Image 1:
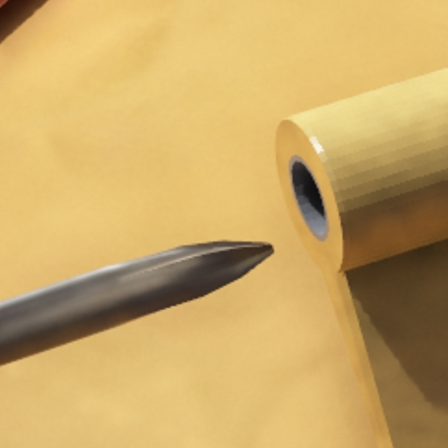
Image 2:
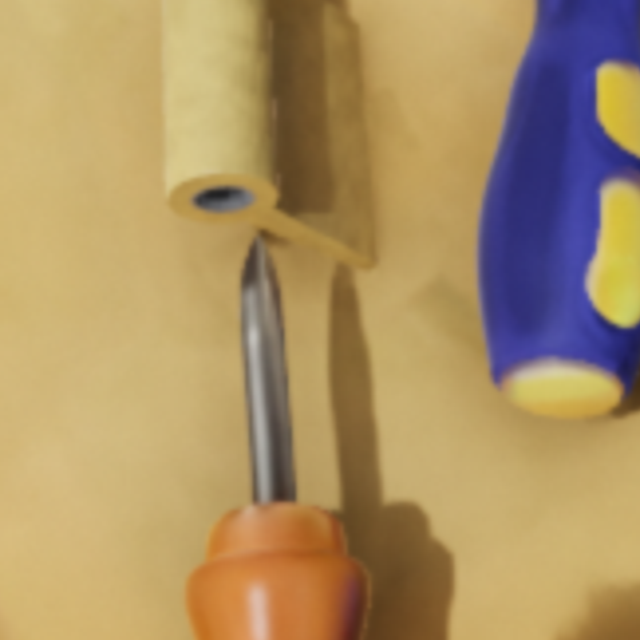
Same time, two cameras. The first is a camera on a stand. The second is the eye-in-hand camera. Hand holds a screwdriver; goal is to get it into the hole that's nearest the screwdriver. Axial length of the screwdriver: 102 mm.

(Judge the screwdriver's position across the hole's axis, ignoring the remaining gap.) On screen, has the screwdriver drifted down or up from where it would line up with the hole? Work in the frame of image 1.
Down
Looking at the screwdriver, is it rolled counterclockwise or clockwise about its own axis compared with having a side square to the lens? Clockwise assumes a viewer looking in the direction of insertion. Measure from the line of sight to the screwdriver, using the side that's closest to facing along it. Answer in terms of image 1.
clockwise
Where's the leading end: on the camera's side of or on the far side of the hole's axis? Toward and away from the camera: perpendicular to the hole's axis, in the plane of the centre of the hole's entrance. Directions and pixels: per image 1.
camera's side
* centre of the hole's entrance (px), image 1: (308, 197)
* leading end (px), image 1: (272, 247)
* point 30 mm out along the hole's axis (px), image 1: (13, 289)
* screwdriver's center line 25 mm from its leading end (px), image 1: (21, 323)
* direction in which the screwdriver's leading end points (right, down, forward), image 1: [0.94, -0.26, 0.23]
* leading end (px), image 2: (258, 236)
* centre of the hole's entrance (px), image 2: (222, 199)
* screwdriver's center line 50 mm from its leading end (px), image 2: (274, 598)
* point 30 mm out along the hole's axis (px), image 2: (230, 405)
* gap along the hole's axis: 6 mm
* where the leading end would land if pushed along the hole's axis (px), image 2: (256, 198)
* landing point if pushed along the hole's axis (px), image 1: (329, 229)
